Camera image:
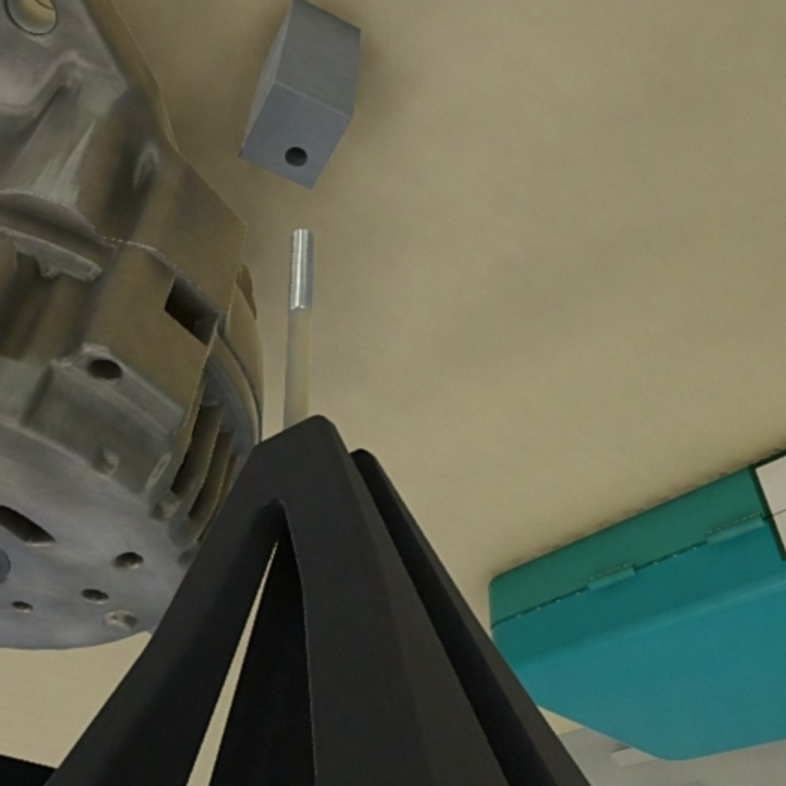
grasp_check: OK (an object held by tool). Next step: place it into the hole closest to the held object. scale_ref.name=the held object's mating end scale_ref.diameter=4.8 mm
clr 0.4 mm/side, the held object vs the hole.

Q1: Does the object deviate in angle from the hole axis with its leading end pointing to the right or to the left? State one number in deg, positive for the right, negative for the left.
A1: -4

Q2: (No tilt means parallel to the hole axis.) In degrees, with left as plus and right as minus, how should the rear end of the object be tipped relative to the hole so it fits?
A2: +4°
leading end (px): [302, 236]
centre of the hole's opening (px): [296, 156]
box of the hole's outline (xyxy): [284, 146, 307, 166]
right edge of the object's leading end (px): [313, 237]
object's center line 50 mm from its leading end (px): [295, 420]
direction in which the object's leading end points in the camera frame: [0.00, -0.72, 0.69]
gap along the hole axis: 29.3 mm
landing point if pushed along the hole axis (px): [313, 160]
